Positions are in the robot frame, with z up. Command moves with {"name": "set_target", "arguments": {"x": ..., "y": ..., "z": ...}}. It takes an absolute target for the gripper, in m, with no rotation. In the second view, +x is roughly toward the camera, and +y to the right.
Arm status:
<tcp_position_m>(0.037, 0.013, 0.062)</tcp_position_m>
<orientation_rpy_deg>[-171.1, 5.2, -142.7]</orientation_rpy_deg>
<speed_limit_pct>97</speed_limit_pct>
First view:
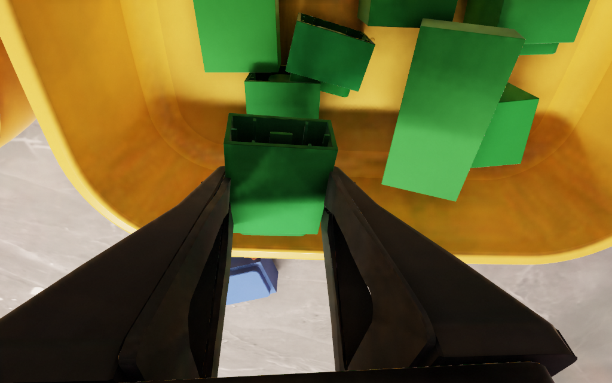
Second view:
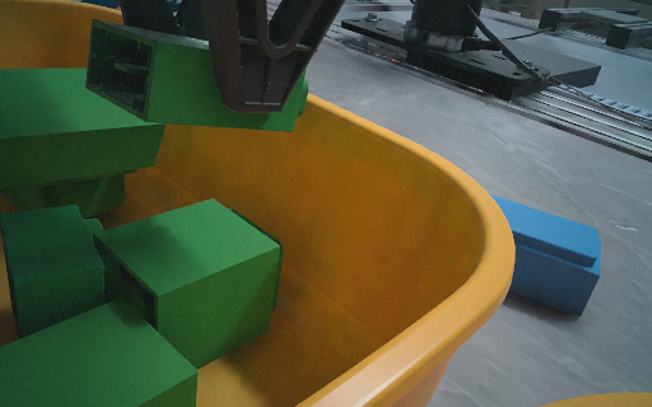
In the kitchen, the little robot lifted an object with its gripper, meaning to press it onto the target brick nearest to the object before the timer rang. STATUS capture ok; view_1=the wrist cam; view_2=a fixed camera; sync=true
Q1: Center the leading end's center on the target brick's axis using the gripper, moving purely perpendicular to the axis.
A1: {"name": "set_target", "arguments": {"x": 0.037, "y": 0.014, "z": 0.062}}
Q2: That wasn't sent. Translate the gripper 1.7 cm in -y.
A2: {"name": "set_target", "arguments": {"x": 0.037, "y": -0.004, "z": 0.062}}
